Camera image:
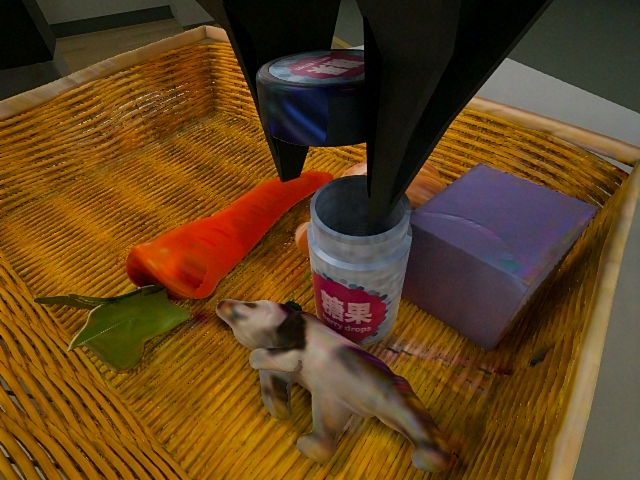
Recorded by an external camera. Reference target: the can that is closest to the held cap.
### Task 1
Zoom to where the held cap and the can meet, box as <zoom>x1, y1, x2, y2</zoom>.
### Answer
<zoom>200, 40, 470, 310</zoom>
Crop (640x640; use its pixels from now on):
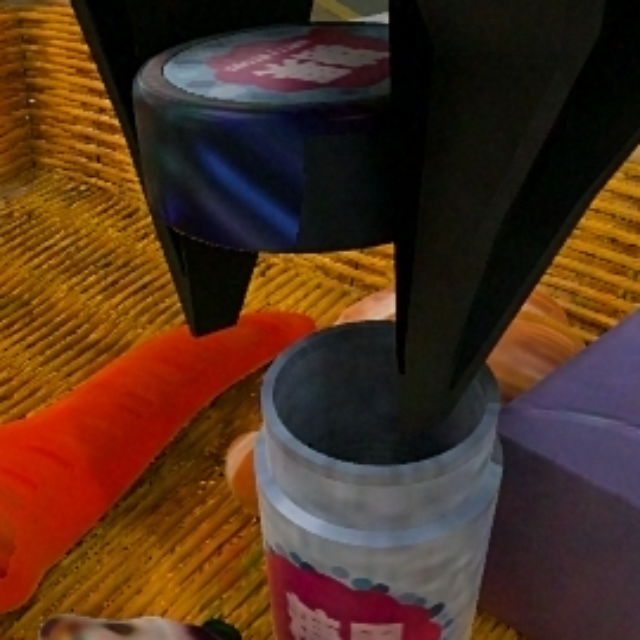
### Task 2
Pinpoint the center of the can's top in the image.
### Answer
[379, 390]
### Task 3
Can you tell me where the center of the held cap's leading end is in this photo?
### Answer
[312, 183]
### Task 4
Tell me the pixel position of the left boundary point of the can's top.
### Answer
[259, 390]
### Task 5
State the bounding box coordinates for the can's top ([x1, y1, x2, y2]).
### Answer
[261, 320, 499, 474]
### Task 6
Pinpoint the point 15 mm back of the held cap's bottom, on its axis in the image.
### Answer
[309, 76]
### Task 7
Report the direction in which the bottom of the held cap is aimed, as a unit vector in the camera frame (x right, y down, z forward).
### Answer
[0.05, 0.77, 0.63]
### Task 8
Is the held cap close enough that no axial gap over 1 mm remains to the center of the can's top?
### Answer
no
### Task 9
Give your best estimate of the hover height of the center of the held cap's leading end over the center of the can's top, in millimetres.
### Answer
32 mm
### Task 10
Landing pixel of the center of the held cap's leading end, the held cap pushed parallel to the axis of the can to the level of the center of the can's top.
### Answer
[318, 355]
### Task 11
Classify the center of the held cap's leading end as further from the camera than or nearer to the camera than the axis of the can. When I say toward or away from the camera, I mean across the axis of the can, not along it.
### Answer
further
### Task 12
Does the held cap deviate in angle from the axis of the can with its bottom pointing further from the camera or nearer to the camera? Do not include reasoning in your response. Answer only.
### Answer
nearer
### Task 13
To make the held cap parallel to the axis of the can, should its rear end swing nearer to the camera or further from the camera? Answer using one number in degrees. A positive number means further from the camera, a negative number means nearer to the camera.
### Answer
-6
